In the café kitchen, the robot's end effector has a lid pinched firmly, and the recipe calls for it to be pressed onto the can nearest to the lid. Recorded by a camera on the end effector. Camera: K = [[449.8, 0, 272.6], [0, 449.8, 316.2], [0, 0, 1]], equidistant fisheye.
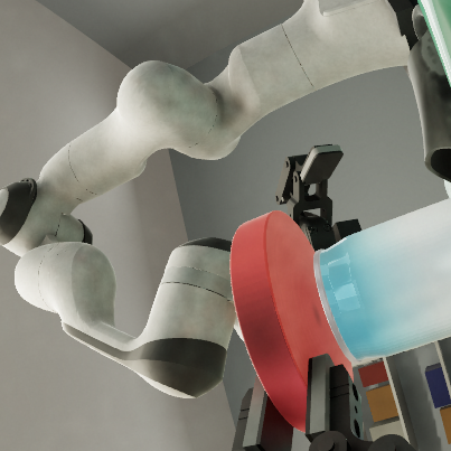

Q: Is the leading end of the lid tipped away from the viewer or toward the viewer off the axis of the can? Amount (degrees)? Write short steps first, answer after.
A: Leading end at x=317, y=315
10 mm back along its center line: x=296, y=321
If it were straight, that would be at x=296, y=322
The difference has a component of 0.1 px toward the viewer
At about 0.7 px/mm, that's 0.1 / 0.7 = 0.1 mm
Its back end leans asin(0.1 / 10) = 1° that way, so its leading end points away from the viewer
Final answer: 1° away
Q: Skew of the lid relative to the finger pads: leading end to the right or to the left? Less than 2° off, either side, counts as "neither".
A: Right
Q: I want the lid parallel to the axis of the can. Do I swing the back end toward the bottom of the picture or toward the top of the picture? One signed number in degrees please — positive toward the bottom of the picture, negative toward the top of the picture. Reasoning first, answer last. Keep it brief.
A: Leading end at x=317, y=315
10 mm back along its center line: x=296, y=321
If it were straight, that would be at x=296, y=322
The difference has a component of 0.4 px toward the top of the picture
At about 2.28 px/mm, that's 0.4 / 2.28 = 0.2 mm
Its back end leans asin(0.2 / 10) = 1° that way, so its leading end points toward the bottom of the picture
Final answer: 1
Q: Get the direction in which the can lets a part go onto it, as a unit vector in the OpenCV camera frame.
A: [0.88, -0.31, -0.35]
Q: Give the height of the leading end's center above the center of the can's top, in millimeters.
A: 10.9
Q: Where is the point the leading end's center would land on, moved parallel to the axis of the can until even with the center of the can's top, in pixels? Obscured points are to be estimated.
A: x=340, y=307
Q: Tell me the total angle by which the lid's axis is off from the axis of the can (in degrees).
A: 1
